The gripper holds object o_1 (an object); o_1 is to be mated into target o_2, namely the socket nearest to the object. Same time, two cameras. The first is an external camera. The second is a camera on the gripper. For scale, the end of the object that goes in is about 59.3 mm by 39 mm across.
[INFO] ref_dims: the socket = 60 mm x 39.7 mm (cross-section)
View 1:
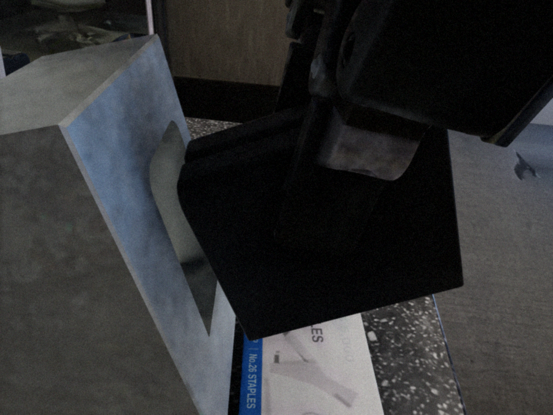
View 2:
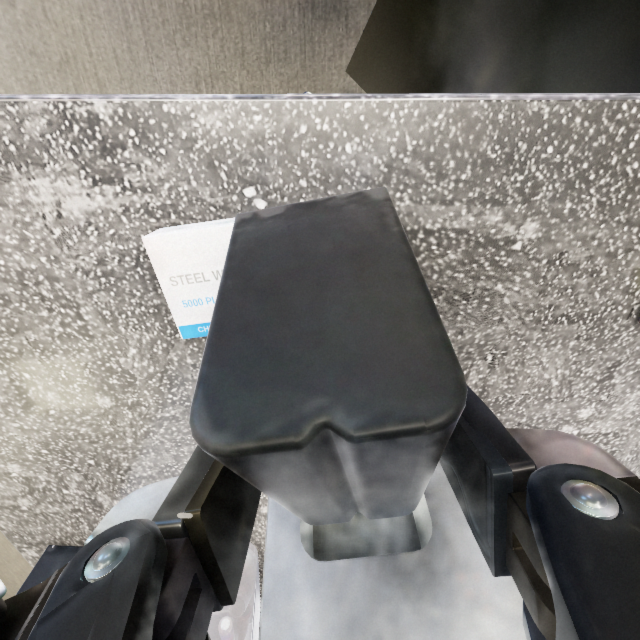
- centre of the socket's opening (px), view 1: (191, 225)
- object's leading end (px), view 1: (216, 238)
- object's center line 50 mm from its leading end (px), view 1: (365, 194)
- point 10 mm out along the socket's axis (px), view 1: (222, 220)
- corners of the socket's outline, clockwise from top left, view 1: (174, 113), (220, 257), (209, 337), (143, 173)
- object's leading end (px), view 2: (348, 424)
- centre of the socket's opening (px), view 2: (354, 452)
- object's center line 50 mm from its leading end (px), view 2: (330, 345)
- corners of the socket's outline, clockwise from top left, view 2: (299, 388), (391, 377), (440, 550), (300, 563)
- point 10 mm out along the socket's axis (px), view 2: (353, 439)
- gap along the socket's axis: 6 mm
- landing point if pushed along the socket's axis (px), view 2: (349, 433)
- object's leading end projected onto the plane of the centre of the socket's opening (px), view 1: (198, 241)
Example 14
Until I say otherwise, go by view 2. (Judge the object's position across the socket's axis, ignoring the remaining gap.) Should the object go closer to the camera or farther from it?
Closer
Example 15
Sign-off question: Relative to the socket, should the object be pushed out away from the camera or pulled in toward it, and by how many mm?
In toward the camera, 7 mm
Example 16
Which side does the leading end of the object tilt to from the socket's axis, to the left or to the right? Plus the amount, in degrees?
right, 2°
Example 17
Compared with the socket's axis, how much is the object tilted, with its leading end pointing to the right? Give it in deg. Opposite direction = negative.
2
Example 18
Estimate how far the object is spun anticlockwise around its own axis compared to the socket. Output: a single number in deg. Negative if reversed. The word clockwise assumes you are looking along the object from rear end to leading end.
-1
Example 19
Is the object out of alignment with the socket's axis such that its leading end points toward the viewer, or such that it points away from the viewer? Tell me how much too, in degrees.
away, 7°
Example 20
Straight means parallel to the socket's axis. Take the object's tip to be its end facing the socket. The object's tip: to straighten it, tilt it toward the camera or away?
Toward, by 7°.
